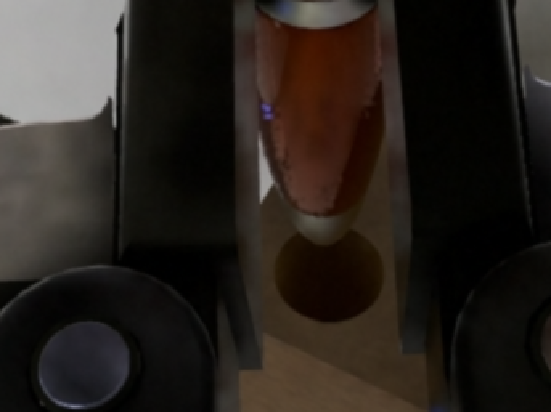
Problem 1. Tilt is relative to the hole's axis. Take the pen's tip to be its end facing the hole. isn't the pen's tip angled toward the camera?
no
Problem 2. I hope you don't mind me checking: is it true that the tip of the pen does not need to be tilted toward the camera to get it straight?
No
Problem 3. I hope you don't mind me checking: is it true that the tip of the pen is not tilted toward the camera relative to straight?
Yes
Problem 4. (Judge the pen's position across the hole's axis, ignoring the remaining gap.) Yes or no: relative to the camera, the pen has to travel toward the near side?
No
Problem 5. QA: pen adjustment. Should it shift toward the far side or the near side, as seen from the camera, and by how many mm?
Far side, 3.9 mm
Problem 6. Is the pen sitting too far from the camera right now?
No
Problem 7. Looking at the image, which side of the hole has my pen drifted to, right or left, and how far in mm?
Left, 0.7 mm
